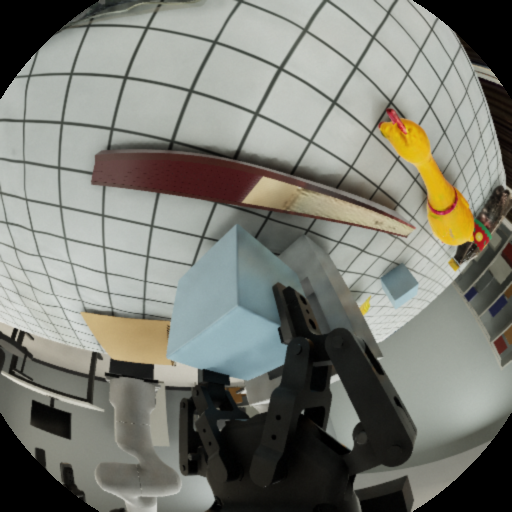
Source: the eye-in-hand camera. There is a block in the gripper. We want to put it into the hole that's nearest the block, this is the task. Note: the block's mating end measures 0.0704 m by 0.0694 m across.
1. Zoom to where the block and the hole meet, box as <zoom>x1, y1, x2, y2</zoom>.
<zoom>150, 220, 380, 450</zoom>
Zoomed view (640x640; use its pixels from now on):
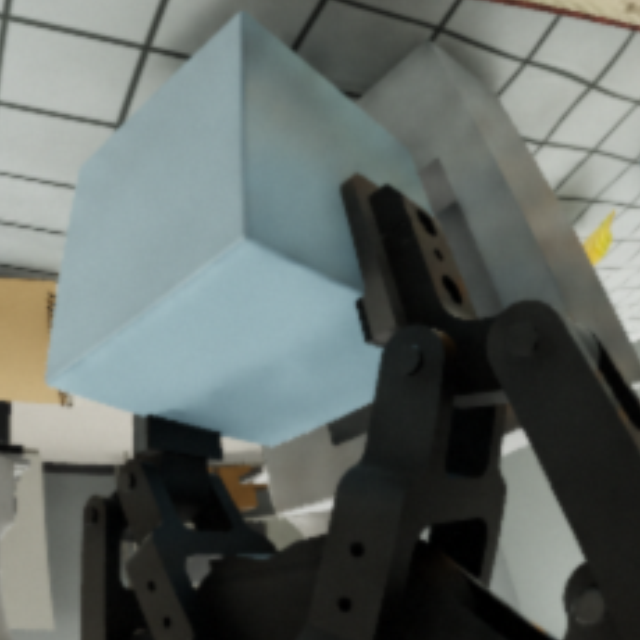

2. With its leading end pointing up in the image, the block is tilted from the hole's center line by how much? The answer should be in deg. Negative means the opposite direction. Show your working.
Leading end at (344, 298)
50 mm back along its center line: (208, 230)
If it were straight, that would be at (200, 261)
The difference has a component of 31.5 px up in the image
At about 4.2 px/mm, that's 31.5 / 4.2 = 7.5 mm
Its rear end leans asin(7.5 / 50) = 9° that way, so its leading end points down in the image
So: -9

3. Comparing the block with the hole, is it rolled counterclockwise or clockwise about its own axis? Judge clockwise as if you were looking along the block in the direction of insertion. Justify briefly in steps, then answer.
Across its leading end, its midline runs from (261, 347) to (443, 235)
Matched to the hole, that would run from (261, 344) to (444, 238)
So it's rolled about 2° counterclockwise
So: counterclockwise
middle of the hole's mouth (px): (387, 306)
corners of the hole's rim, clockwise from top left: (291, 266), (437, 156), (524, 356), (332, 446)
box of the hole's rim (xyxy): [291, 156, 524, 446]
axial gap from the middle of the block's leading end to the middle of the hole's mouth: 19.6 mm
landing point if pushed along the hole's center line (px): (386, 308)
